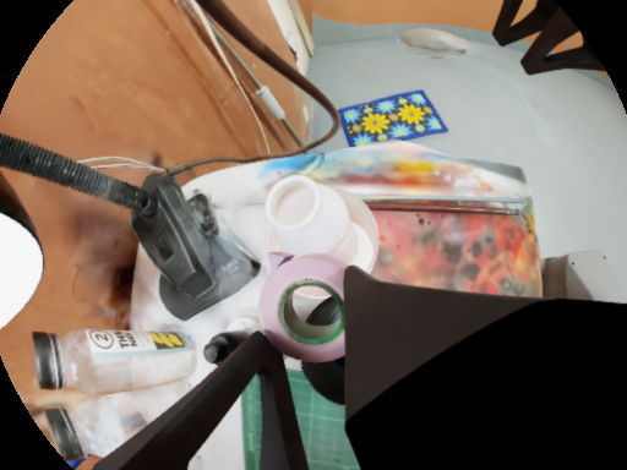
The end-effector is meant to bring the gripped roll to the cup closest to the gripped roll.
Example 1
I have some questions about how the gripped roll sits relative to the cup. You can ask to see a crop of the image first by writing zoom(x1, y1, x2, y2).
zoom(150, 70, 480, 400)
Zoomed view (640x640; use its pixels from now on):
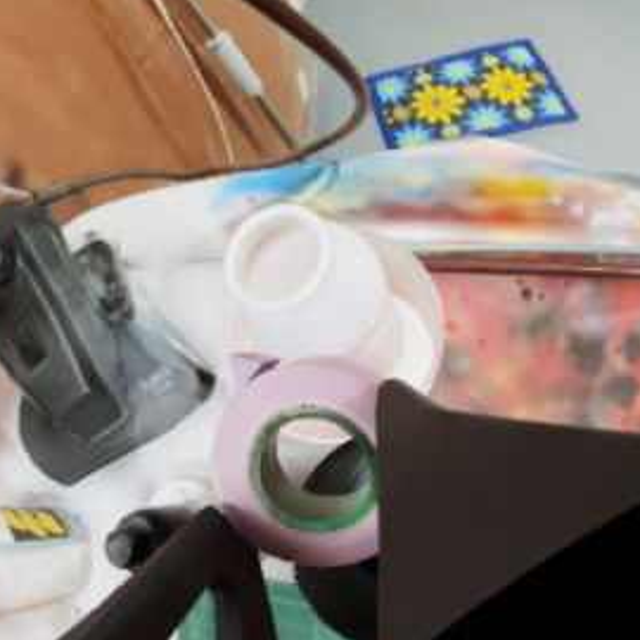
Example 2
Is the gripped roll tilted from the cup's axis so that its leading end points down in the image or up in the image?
Up
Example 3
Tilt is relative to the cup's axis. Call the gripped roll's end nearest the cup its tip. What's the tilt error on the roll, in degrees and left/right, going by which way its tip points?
3.5° left
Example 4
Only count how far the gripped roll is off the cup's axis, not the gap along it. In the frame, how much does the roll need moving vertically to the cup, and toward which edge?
26.3 mm, toward the bottom edge
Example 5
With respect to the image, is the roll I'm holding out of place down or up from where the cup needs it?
up
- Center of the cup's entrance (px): [407, 546]
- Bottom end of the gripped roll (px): [327, 448]
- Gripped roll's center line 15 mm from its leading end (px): [312, 468]
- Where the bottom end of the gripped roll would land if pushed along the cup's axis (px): [345, 448]
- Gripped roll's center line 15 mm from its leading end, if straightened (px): [307, 449]
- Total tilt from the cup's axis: 14.7 degrees
